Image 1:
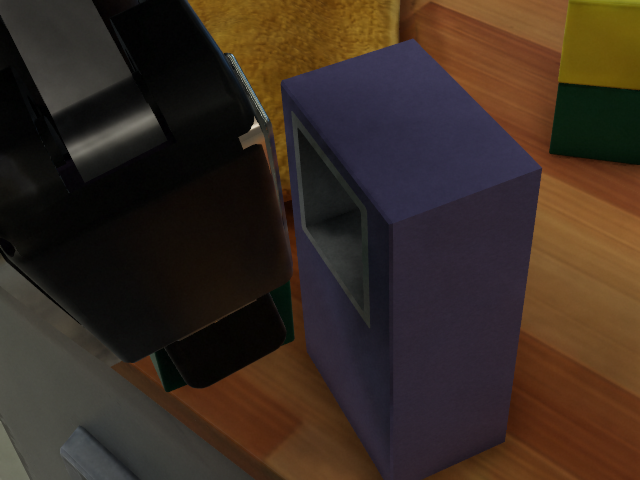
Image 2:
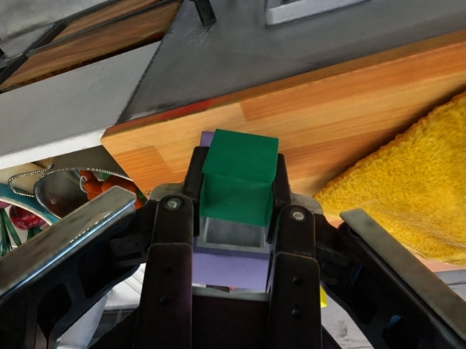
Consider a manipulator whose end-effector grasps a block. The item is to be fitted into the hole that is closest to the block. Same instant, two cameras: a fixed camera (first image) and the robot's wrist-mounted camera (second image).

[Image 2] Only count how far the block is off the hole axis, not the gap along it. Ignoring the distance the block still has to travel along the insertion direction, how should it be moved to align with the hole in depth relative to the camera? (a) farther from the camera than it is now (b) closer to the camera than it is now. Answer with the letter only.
b

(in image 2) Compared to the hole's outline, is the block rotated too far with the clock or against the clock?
with

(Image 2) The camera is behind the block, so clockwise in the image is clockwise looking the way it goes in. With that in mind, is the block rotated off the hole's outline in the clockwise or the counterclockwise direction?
It's rotated off in the clockwise direction.

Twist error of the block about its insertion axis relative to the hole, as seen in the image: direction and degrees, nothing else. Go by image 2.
clockwise 6°
